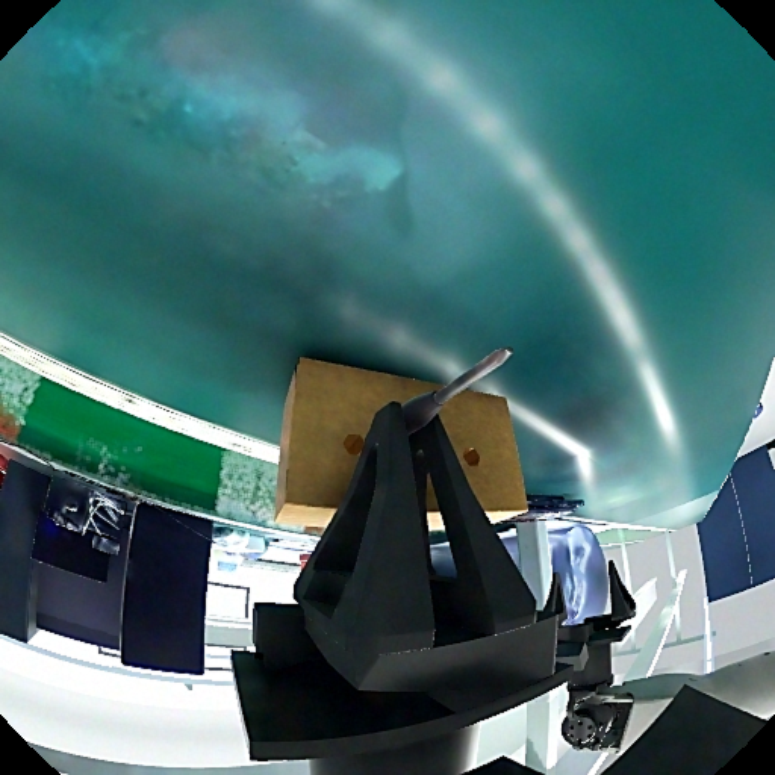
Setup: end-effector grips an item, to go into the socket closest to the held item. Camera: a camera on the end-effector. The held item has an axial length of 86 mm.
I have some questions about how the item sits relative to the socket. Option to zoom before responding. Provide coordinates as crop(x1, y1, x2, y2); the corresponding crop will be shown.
crop(290, 340, 450, 500)
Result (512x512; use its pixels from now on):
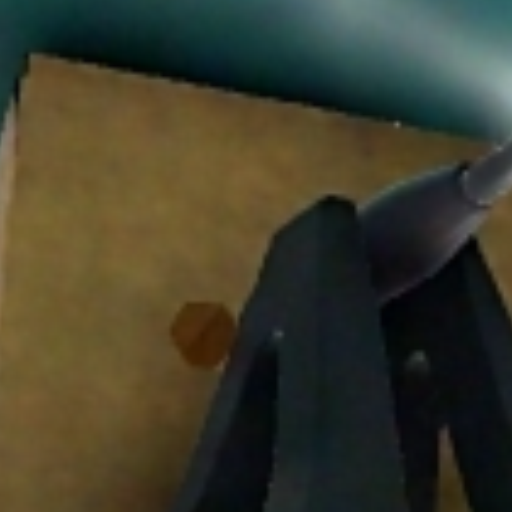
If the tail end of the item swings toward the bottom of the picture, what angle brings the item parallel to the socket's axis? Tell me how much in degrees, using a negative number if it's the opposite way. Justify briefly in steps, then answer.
Leading end at (267, 324)
50 mm back along its center line: (461, 196)
If it were straight, that would be at (440, 133)
The difference has a component of 56.6 px toward the bottom of the picture
At about 8.68 px/mm, that's 56.6 / 8.68 = 6.5 mm
Its tail end leans asin(6.5 / 50) = 7° that way, so its leading end points toward the top of the picture
So: -7
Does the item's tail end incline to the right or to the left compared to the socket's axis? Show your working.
Leading end at (267, 324)
50 mm back along its center line: (461, 196)
If it were straight, that would be at (440, 133)
The difference has a component of 19.3 px to the right
At about 9.18 px/mm, that's 19.3 / 9.18 = 2.1 mm
Its tail end leans asin(2.1 / 50) = 2° that way, so its leading end points to the left
So: right
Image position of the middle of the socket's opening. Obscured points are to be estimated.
(206, 334)
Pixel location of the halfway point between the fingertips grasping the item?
(369, 222)
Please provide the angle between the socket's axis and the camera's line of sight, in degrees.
28°
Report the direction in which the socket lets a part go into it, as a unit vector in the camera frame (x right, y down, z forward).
[-0.38, 0.50, 0.78]
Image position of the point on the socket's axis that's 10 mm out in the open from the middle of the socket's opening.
(229, 307)
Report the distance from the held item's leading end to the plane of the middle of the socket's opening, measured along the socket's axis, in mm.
8.1 mm
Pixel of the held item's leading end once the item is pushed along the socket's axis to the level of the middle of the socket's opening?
(247, 345)
